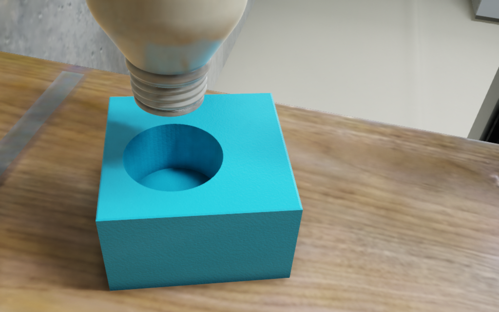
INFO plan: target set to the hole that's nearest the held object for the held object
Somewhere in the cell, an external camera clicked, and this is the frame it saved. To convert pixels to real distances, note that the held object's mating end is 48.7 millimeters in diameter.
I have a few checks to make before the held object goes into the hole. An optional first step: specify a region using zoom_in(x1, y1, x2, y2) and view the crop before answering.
zoom_in(10, 0, 320, 310)
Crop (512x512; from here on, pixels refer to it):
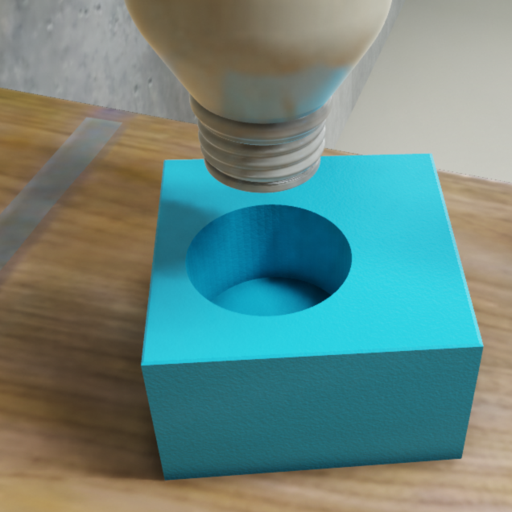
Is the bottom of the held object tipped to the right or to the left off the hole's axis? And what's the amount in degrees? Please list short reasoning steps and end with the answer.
Bottom at [262, 159]
30 mm back along its center line: [261, 66]
If it were straight, that would be at [258, 67]
The difference has a component of 3.0 px to the right
At about 3.81 px/mm, that's 3.0 / 3.81 = 0.8 mm
Its top leans asin(0.8 / 30) = 2° that way, so its bottom points to the left
Final answer: Left, 2°
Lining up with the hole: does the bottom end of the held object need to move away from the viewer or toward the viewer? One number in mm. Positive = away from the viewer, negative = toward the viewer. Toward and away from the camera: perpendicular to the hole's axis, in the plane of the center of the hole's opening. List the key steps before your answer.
Bottom at [262, 159], hole at [269, 256]
Gap along the axis ≈ 33.5 mm
Pushed straight in, it lands at [267, 246]
Its miss has a component of 10.1 px away from the viewer
Scale that way ≈ 2.15 px/mm
Offset = 10.1 / 2.15 = 4.7 mm
Final answer: -4.7
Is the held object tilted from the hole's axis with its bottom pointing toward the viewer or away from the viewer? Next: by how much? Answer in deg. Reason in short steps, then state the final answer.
If it were straight, the held object would be seen about 54° from end-on
It's seen about 55° from end-on
Its top leans 55 - 54 = 1° away from the viewer, so its bottom points toward the viewer
Final answer: Toward, 1°
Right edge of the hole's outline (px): [351, 252]
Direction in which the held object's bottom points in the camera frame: [-0.08, 0.76, 0.65]
